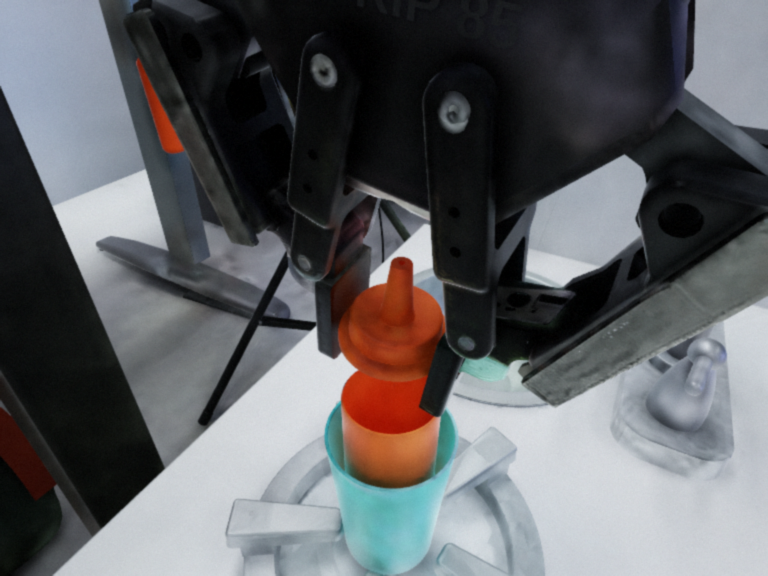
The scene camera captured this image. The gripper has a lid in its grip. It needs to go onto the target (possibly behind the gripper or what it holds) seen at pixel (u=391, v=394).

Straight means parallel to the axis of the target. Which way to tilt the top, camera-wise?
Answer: Away from the camera.
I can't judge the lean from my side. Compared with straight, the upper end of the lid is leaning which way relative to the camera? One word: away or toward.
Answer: toward
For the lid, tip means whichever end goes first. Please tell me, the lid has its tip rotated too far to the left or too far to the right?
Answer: Too far to the left.
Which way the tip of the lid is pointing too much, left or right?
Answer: It points too much to the left.
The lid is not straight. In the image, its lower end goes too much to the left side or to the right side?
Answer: left
